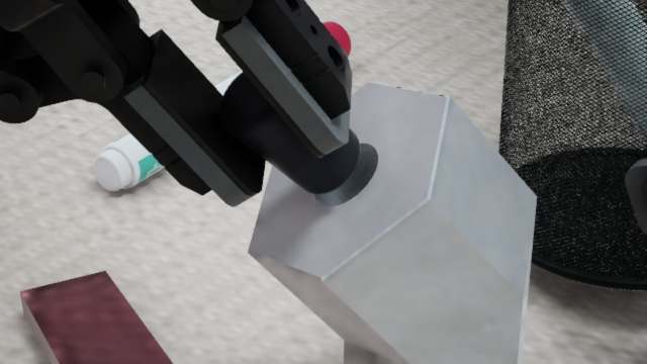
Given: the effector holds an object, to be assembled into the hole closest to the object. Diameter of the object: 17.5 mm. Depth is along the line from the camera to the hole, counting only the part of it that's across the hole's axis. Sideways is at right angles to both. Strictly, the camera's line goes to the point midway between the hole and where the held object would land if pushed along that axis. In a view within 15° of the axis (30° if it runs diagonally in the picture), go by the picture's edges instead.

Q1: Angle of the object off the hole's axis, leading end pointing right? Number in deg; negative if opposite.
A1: 5
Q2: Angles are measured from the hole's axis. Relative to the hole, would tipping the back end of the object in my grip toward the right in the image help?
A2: Yes
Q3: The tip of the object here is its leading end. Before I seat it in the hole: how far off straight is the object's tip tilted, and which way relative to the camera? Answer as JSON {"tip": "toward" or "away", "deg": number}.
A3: {"tip": "away", "deg": 8}
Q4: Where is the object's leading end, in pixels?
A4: [332, 163]
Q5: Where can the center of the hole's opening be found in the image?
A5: [345, 174]
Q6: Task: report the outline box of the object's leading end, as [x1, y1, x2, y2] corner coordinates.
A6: [302, 130, 363, 196]
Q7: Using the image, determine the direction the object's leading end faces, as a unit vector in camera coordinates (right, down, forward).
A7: [0.59, 0.46, 0.67]
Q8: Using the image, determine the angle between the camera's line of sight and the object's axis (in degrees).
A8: 48
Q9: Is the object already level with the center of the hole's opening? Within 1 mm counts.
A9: No
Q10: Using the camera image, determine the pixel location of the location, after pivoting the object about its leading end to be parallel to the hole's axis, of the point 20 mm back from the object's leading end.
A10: [280, 110]
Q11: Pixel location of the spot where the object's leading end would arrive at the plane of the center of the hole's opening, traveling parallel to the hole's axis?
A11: [344, 175]
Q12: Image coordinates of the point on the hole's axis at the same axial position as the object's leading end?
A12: [333, 162]
